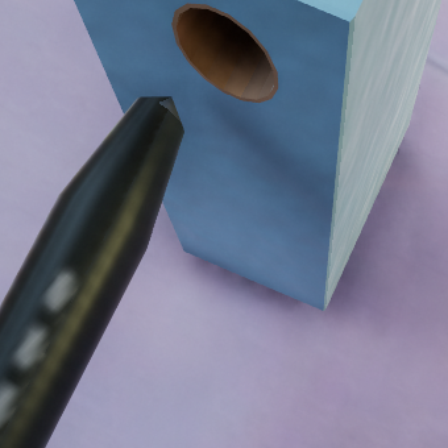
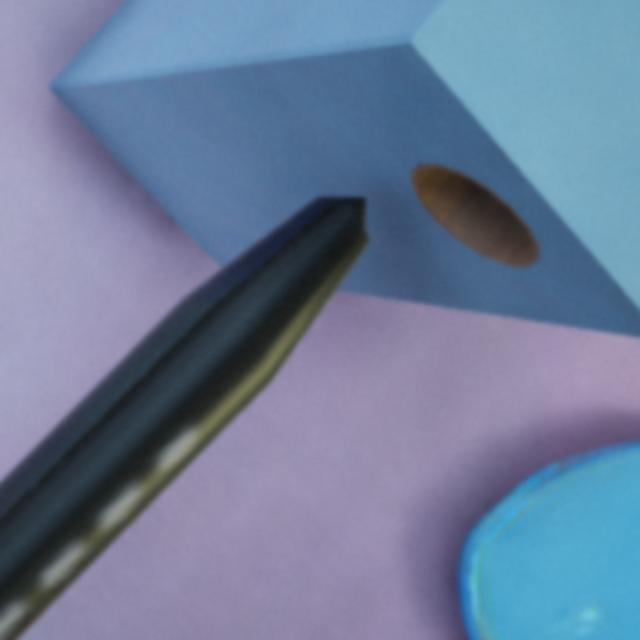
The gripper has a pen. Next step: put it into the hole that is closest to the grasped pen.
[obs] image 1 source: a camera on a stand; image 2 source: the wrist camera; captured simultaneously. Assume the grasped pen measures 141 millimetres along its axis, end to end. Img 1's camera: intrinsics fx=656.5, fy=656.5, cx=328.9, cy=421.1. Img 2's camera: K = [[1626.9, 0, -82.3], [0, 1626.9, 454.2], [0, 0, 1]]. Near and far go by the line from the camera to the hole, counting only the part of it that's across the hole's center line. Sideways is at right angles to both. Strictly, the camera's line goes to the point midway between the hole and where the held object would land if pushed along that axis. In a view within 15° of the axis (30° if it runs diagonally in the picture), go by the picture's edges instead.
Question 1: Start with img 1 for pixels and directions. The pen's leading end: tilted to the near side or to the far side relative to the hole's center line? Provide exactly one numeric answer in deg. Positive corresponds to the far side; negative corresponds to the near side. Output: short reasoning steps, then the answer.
Leading end at (171, 96)
30 mm back along its center line: (51, 324)
If it were straight, that would be at (52, 323)
The difference has a component of 2.1 px to the far side
At about 1.04 px/mm, that's 2.1 / 1.04 = 2.0 mm
Its rear end leans asin(2.0 / 30) = 4° that way, so its leading end points to the near side
So: -4
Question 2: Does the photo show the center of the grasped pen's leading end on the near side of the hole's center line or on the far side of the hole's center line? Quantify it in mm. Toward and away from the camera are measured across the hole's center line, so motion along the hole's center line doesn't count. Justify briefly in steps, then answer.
Img 1: leading end at (171, 96), hole at (225, 57)
Img 2: leading end at (365, 197), hole at (473, 215)
Let g be the gap along the axis, d the offset away from img 1's camera, and s the offset to the right in img 1
s ≈ -3.1 mm
In img 1 it looks 6.9 mm out along the axis: 0.86 g + 0.52 d + 0.01 s = 6.9
In img 2 it looks -7.8 mm across the axis (right is positive): -0.77 d + 0.63 s = -7.8
Solving: g = 3.5 mm, d = 7.6 mm
So: far side, 7.6 mm
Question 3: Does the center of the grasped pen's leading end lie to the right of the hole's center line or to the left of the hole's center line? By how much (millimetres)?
left, 3.1 mm
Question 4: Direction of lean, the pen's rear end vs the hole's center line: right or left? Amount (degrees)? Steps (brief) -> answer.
Leading end at (171, 96)
30 mm back along its center line: (51, 324)
If it were straight, that would be at (52, 323)
The difference has a component of 1.2 px left
At about 9.89 px/mm, that's 1.2 / 9.89 = 0.1 mm
Its rear end leans asin(0.1 / 30) = 0° that way
So: 0°
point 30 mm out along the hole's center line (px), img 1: (101, 298)
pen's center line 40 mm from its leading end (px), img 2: (33, 535)
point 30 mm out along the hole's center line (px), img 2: (233, 487)
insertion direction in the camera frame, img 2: [0.66, -0.75, 0.03]
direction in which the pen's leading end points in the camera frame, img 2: [0.70, -0.71, -0.01]
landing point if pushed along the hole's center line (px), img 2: (393, 165)
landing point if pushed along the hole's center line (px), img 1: (184, 70)
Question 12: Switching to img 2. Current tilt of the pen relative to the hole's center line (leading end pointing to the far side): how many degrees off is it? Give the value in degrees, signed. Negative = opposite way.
-2
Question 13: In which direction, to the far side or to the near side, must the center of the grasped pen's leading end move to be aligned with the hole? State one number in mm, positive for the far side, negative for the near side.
-2.5
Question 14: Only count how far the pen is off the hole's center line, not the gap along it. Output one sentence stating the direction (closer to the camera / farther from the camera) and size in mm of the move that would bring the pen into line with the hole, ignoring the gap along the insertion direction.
Move it 2.5 mm closer to the camera.
